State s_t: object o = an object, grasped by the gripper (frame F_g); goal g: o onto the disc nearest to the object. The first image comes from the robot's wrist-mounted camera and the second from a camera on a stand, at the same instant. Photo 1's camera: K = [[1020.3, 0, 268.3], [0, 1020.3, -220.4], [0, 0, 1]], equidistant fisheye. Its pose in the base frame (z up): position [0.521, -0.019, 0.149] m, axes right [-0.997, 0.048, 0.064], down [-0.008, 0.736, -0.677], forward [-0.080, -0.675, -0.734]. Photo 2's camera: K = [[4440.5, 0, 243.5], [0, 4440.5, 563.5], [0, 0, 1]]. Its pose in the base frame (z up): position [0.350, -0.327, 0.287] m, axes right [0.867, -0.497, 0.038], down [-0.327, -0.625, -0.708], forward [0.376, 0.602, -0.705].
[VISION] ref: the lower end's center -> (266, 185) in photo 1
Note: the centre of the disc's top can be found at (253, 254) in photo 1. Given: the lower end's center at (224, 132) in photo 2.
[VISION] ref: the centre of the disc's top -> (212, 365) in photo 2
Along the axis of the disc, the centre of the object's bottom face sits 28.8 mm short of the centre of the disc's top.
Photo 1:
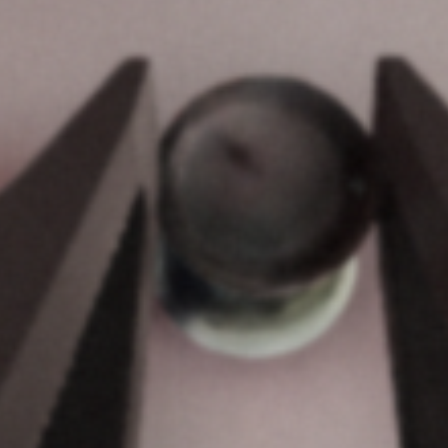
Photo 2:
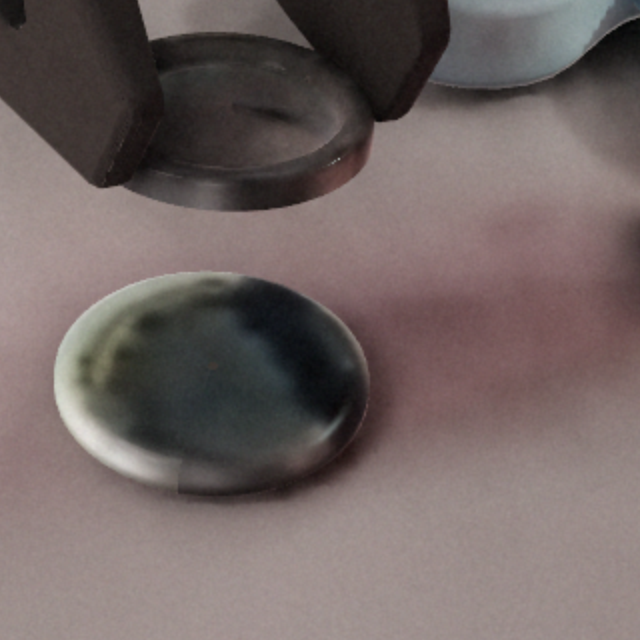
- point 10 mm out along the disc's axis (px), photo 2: (216, 286)
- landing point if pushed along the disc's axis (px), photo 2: (214, 368)
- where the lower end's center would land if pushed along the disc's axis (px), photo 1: (253, 251)
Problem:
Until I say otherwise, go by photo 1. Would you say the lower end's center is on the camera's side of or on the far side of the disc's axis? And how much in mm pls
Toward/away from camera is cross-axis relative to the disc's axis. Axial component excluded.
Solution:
far side, 0.4 mm
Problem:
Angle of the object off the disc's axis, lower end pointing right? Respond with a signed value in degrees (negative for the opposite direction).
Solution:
2.8
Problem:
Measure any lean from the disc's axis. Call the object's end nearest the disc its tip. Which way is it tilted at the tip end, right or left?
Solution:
right
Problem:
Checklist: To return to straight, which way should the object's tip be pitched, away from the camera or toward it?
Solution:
The tip should be pitched 7.9° toward the camera.
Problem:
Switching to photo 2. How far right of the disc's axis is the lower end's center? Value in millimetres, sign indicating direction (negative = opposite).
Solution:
0.2
